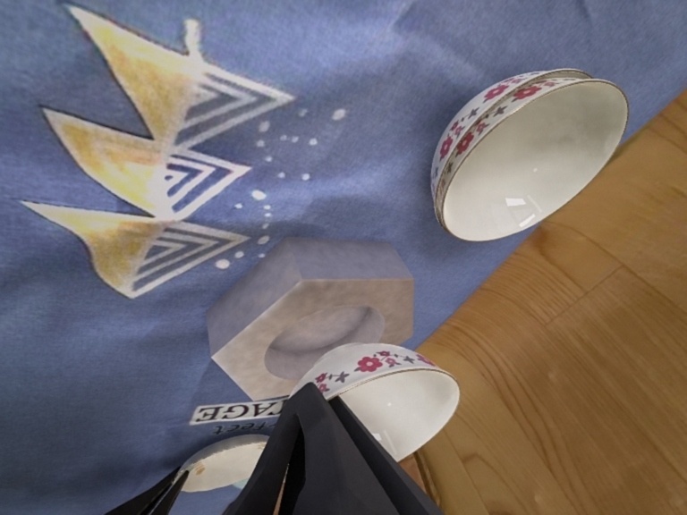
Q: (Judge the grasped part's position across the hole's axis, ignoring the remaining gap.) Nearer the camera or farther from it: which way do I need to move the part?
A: Farther from it.
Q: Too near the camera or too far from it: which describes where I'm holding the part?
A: Too near the camera.
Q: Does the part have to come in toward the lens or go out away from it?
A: out
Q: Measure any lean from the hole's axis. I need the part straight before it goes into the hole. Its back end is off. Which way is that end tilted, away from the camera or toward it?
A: Toward the camera.
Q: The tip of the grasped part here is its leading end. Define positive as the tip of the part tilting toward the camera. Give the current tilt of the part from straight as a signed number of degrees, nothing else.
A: -8
